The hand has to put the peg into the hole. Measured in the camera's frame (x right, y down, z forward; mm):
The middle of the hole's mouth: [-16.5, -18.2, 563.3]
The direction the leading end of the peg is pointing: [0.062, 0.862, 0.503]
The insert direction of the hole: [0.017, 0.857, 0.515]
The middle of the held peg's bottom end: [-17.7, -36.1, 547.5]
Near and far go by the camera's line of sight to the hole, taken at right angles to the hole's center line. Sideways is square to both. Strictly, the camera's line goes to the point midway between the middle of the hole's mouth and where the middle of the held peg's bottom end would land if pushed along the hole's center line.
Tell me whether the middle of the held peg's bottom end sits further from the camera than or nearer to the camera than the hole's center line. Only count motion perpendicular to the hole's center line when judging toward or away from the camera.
nearer
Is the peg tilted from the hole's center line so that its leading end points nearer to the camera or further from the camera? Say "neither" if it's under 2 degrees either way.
neither
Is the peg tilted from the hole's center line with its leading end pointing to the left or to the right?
right
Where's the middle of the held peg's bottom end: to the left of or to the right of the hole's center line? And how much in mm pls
left, 1.0 mm
